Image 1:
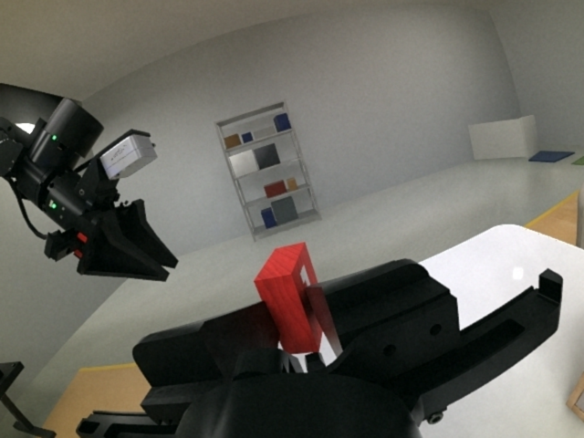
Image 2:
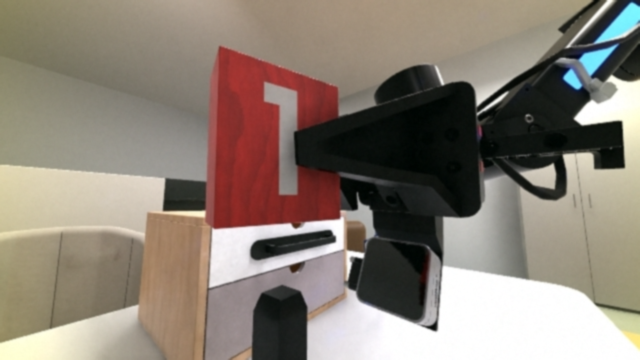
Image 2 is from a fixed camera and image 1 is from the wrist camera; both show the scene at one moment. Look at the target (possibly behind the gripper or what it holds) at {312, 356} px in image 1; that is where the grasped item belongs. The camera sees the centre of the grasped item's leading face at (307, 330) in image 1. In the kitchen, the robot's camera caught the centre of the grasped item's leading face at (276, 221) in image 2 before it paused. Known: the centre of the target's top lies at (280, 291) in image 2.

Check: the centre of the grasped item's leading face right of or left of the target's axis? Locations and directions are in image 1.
right
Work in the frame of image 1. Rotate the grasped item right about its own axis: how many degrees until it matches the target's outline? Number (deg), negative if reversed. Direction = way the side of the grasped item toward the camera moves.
13.4
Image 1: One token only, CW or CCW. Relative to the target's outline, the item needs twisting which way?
CCW
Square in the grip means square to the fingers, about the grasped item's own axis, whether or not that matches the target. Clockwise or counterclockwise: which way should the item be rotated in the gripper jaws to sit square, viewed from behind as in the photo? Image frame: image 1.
Counterclockwise
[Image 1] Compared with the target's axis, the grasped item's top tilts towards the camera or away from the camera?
away
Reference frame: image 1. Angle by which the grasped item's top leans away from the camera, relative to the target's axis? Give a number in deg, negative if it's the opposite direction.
1.6
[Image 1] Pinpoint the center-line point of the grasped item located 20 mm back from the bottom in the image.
(297, 303)
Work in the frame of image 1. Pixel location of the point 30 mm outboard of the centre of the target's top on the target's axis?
(299, 321)
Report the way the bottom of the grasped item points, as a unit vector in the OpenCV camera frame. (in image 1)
[0.30, 0.93, 0.21]
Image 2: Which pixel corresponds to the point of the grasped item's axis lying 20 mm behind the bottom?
(276, 161)
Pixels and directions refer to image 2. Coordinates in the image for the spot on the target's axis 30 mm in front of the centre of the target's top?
(283, 195)
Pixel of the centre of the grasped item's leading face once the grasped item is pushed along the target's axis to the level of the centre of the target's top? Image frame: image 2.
(274, 289)
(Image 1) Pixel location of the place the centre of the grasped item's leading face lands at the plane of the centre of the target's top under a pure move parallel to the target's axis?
(316, 355)
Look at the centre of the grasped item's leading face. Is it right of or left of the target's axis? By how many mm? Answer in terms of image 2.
2.0 mm left
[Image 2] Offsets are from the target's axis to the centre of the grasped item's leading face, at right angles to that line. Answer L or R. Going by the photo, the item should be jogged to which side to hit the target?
R
